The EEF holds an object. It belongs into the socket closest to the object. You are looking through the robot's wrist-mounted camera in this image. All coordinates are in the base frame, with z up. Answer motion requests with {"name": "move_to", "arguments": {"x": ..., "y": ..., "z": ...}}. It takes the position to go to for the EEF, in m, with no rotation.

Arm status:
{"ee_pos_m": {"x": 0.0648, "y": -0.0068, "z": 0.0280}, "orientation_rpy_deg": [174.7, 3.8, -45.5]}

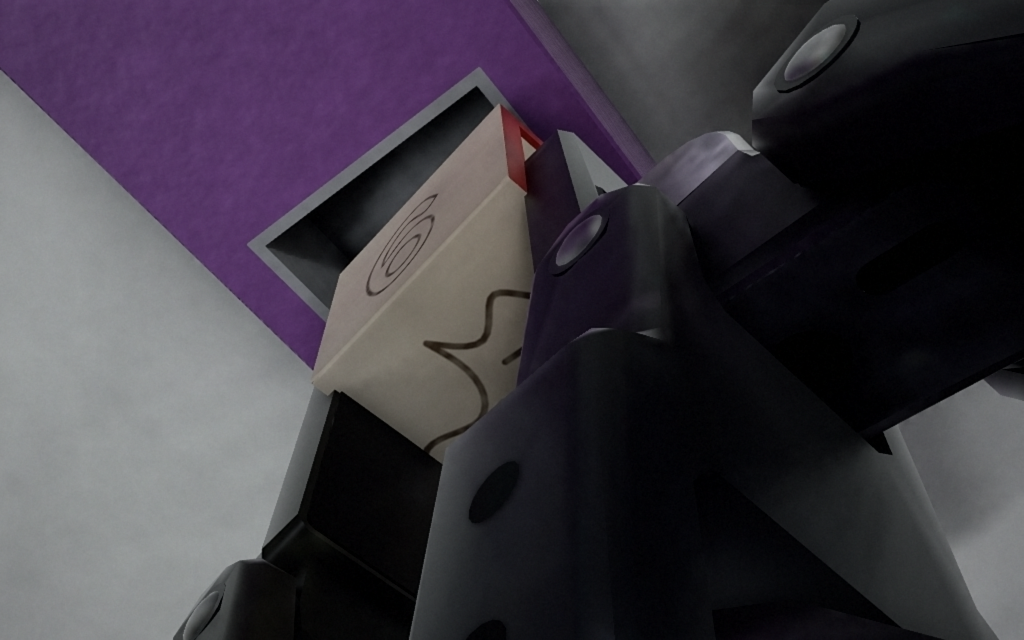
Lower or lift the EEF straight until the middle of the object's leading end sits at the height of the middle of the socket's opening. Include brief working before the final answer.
Now at {"x": 0.0648, "y": -0.0068, "z": 0.0280}
Move by {"x": 0.0000, "y": 0.0000, "z": -0.0050}
x: 0.0648 + 0.0000 = 0.0648
y: -0.0068 + 0.0000 = -0.0068
z: 0.0280 - 0.0050 = 0.0230
Answer: {"name": "move_to", "arguments": {"x": 0.0648, "y": -0.0068, "z": 0.0230}}
